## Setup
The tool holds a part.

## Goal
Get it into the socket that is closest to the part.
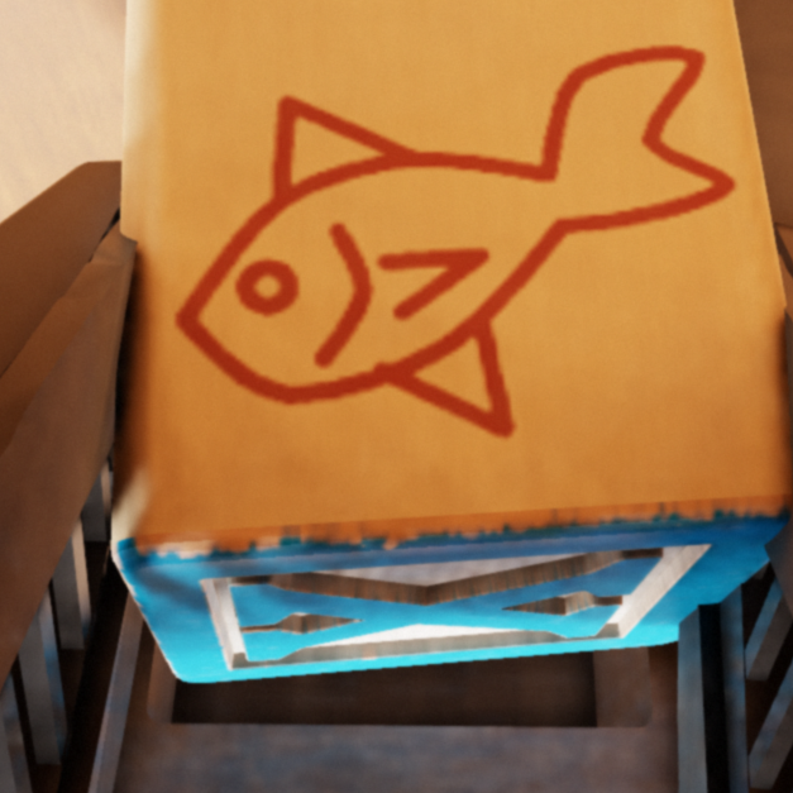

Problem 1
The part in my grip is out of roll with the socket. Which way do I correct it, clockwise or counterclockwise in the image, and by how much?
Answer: Clockwise, by 5°.
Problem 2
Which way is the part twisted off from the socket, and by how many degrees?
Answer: Counterclockwise, 5°
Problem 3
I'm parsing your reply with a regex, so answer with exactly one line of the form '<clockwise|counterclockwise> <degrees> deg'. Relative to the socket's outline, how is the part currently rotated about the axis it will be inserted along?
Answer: counterclockwise 5 deg
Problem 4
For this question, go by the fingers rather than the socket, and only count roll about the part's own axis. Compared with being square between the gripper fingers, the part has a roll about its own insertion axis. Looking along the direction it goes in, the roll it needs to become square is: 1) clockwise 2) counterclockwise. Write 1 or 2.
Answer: 1
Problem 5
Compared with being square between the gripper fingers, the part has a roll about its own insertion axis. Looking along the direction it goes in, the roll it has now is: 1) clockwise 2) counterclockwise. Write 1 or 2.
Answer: 2
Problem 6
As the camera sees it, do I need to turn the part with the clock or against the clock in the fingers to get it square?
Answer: with
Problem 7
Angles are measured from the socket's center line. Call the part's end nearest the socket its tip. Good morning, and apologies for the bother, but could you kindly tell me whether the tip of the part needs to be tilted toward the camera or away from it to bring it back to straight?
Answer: Toward
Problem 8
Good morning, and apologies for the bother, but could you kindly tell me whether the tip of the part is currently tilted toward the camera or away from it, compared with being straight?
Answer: Away
